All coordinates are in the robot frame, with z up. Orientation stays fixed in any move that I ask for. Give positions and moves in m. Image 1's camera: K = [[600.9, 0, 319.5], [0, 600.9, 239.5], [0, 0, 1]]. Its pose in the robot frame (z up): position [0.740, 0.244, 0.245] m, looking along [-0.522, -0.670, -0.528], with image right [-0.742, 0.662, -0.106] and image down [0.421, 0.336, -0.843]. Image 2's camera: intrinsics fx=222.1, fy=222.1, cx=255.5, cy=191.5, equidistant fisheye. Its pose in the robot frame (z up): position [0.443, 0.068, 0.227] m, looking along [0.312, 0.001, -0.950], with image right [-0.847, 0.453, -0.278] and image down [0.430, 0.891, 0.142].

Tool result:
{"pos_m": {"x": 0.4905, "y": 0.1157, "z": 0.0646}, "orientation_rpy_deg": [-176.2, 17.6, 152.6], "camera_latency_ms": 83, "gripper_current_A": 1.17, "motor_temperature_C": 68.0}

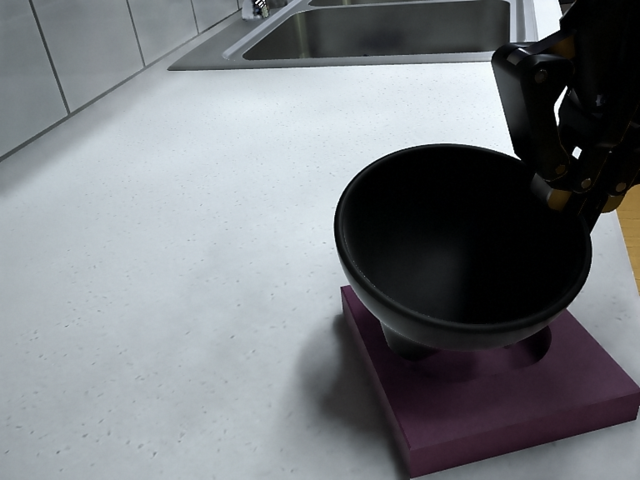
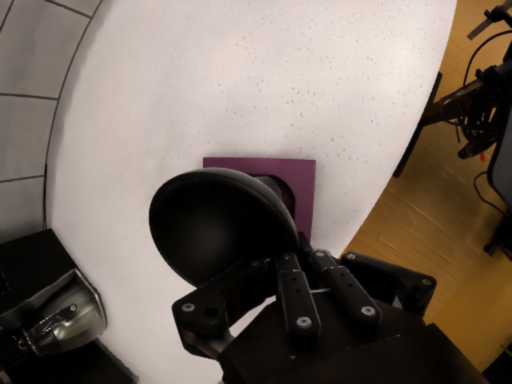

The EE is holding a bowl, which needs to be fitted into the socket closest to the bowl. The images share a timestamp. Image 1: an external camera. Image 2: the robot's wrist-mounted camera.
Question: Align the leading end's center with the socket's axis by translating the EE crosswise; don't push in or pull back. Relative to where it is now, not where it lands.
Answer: {"x": -0.0031, "y": 0.0118, "z": 0.0000}
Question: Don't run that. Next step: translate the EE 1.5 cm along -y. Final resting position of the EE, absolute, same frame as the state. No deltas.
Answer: {"x": 0.4905, "y": 0.1007, "z": 0.0646}
